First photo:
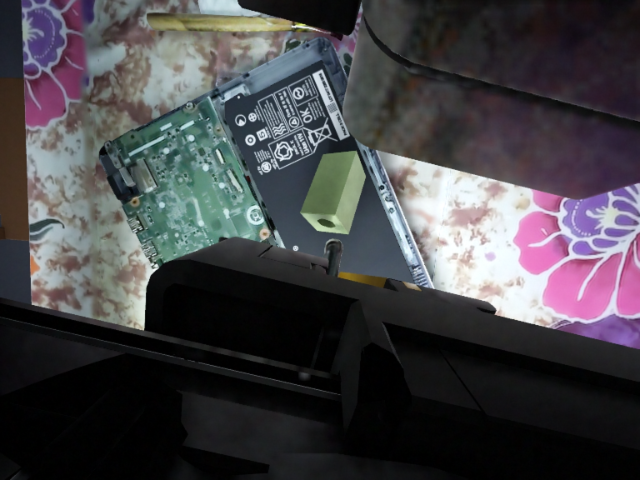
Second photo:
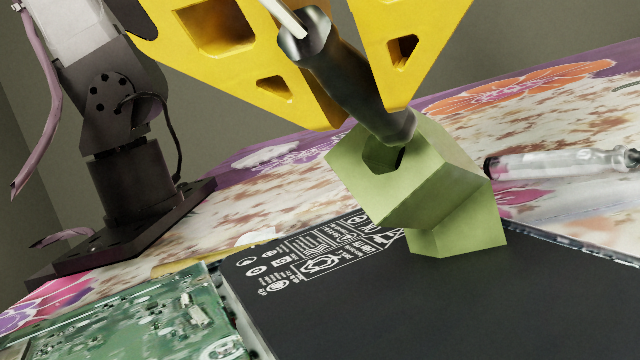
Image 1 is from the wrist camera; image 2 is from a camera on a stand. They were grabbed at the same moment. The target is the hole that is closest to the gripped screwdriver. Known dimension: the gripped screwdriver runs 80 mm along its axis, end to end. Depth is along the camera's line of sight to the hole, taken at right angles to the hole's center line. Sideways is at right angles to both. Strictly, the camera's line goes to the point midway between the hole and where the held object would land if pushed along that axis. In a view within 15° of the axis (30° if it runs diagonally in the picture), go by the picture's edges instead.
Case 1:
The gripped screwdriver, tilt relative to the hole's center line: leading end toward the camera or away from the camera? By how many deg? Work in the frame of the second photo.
Away, 1°

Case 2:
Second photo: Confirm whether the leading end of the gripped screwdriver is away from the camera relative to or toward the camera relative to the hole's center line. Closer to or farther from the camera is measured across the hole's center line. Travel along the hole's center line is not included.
Toward

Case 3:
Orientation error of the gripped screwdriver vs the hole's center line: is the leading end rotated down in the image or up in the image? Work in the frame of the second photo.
Down

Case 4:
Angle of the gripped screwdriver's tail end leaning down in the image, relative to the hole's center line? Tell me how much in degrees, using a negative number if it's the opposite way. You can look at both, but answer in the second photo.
-8
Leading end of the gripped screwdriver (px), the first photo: x=335, y=241
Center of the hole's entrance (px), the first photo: x=326, y=223
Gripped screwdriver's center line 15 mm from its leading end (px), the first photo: x=330, y=265
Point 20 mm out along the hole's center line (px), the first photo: x=315, y=254
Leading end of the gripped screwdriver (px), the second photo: x=398, y=128
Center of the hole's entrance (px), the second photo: x=383, y=152
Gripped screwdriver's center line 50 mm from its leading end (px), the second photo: x=305, y=33
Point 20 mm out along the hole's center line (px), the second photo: x=347, y=139
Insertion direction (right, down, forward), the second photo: [0.47, 0.09, 0.88]
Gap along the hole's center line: 9.6 mm
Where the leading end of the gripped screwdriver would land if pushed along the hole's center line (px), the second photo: x=412, y=134
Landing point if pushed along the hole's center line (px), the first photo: x=340, y=226

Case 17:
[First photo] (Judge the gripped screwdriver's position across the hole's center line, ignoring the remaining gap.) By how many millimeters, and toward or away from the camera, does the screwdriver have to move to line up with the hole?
2.4 mm away from the camera.

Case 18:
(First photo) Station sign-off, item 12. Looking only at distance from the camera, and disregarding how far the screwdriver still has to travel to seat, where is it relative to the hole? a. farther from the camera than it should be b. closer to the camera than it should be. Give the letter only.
b
